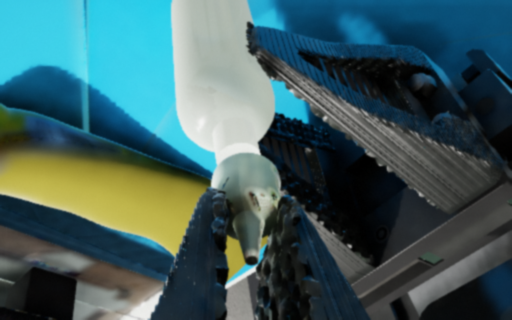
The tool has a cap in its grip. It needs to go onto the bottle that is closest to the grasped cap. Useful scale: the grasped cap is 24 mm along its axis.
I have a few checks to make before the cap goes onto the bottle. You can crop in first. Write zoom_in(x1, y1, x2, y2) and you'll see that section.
zoom_in(90, 10, 400, 320)
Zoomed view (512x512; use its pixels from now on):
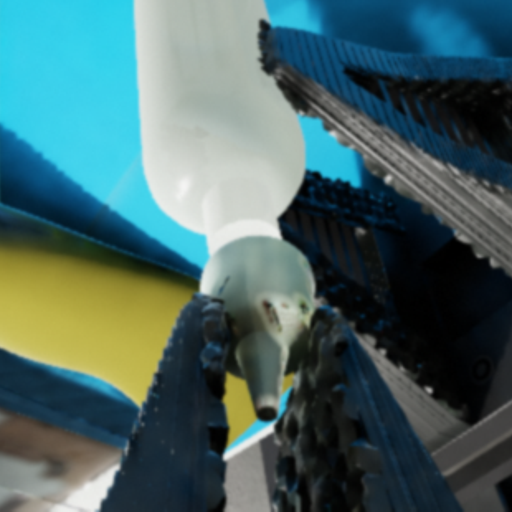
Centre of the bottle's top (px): (245, 246)
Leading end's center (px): (257, 283)
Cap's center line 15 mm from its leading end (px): (262, 358)
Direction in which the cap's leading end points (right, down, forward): [-0.06, -0.54, 0.84]
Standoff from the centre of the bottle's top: 12.0 mm
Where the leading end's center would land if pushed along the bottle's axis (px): (245, 219)

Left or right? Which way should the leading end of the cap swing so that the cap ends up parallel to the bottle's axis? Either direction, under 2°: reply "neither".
Left

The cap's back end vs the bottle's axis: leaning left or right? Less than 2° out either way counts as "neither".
Left

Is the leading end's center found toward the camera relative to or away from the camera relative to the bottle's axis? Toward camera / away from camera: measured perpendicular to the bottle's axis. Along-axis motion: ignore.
Toward

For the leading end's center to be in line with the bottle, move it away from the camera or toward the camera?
Away

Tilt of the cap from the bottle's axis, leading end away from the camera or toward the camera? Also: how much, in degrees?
Away, 14°

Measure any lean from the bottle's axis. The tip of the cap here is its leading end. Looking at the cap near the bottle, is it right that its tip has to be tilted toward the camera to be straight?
Yes
